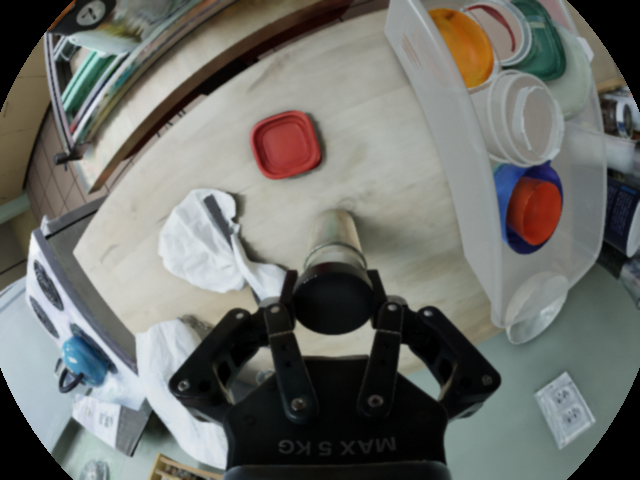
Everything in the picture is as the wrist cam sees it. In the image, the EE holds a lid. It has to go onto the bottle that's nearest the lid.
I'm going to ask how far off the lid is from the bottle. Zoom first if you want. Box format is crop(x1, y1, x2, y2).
crop(240, 180, 400, 340)
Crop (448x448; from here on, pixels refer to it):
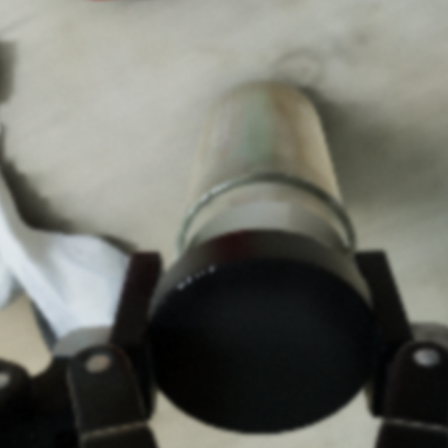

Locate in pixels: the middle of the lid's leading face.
(261, 324)

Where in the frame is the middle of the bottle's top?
(266, 276)

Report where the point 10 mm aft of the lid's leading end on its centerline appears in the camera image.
(262, 353)

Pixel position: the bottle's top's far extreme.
(267, 343)

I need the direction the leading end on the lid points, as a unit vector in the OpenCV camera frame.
[0.03, -0.42, 0.91]

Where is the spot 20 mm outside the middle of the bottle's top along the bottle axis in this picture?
(267, 323)

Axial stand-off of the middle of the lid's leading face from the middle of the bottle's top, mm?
28 mm

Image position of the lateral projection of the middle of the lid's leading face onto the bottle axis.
(268, 344)

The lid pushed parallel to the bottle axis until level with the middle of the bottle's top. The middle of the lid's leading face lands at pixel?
(260, 257)

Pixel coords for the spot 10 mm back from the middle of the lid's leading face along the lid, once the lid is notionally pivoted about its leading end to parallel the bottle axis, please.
(261, 353)

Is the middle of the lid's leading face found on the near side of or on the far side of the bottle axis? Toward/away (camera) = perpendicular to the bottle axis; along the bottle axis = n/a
Near side

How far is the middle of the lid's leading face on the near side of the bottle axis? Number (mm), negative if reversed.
6

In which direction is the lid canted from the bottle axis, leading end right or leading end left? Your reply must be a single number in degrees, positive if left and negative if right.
0

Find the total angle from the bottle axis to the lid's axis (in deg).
1
